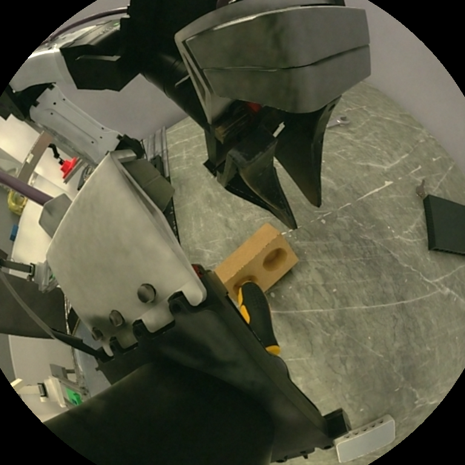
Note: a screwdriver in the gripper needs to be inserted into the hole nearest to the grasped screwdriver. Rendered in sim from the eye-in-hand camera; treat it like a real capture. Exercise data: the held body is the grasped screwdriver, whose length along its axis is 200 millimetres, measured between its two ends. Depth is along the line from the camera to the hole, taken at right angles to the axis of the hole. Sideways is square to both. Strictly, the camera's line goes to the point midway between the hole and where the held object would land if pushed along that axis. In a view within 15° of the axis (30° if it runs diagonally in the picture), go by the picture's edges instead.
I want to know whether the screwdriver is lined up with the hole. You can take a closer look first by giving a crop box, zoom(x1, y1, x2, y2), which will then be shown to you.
zoom(210, 260, 310, 360)
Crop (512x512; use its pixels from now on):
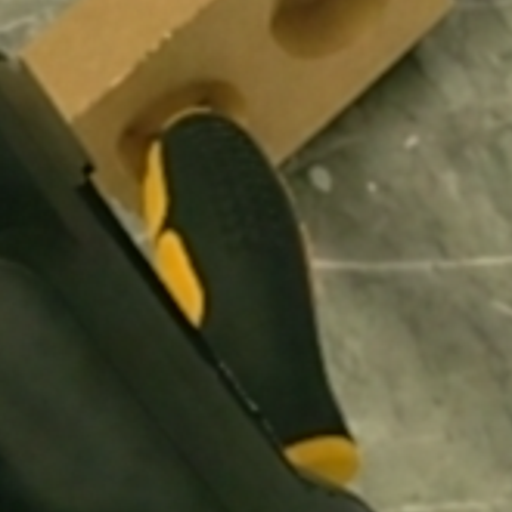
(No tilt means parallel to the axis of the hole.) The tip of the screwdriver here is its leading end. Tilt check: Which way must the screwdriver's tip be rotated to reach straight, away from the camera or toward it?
The tip must be rotated 6° toward the camera.
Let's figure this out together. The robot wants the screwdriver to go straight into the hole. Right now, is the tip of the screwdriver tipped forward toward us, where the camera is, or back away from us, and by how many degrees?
Back away from us, 6 degrees.
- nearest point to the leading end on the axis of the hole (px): [188, 142]
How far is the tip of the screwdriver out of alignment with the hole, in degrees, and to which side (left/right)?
10 degrees, right
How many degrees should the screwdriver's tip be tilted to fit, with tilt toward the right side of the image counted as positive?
-10°
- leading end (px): [192, 132]
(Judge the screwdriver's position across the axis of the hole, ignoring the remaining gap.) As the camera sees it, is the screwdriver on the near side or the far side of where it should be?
the near side
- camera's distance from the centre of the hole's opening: 24.1 cm
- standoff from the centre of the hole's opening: 3.1 mm
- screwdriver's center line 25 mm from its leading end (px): [215, 200]
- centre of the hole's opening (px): [183, 134]
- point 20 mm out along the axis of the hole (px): [217, 184]
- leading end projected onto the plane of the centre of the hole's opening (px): [187, 125]
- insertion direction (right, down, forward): [-0.34, -0.38, 0.86]
